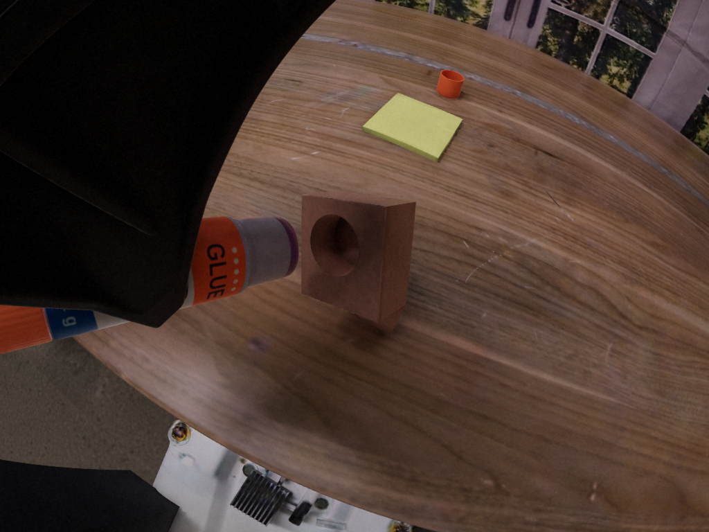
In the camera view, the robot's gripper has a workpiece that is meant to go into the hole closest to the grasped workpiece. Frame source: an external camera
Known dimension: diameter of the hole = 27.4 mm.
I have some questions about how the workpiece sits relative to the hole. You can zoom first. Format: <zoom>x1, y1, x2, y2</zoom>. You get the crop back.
<zoom>200, 100, 450, 350</zoom>
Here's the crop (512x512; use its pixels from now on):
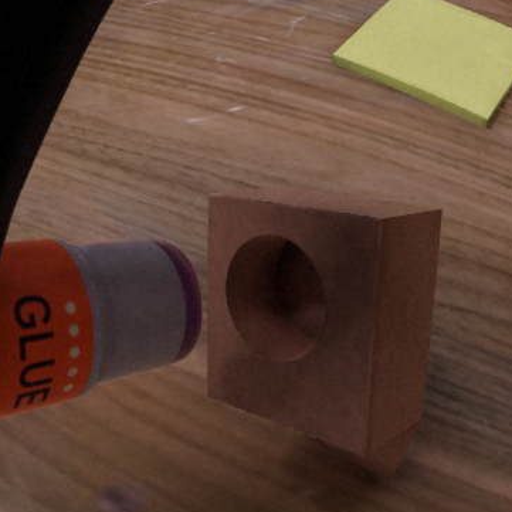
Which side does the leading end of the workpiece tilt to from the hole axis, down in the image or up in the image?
down
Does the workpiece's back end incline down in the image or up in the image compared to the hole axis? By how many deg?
4° up
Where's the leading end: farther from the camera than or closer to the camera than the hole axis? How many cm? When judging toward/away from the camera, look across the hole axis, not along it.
0.37 cm farther
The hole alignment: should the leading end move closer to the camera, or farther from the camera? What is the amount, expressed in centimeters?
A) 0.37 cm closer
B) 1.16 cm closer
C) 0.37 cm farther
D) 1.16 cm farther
A
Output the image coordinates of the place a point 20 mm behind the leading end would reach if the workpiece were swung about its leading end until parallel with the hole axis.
(83, 322)
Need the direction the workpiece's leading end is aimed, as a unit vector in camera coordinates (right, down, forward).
[0.64, -0.16, 0.75]
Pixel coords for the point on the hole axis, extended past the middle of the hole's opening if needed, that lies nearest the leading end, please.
(188, 323)
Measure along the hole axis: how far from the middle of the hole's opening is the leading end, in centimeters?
2.44 cm
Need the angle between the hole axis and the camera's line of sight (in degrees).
42
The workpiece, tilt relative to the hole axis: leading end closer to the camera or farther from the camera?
closer
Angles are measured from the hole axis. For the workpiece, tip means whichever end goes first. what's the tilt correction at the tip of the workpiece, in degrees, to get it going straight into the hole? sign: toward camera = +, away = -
-2°
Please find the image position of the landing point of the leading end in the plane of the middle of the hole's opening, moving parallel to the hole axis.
(254, 278)
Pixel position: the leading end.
(169, 299)
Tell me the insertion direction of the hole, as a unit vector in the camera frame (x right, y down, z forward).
[0.60, -0.23, 0.77]
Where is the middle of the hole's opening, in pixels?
(272, 298)
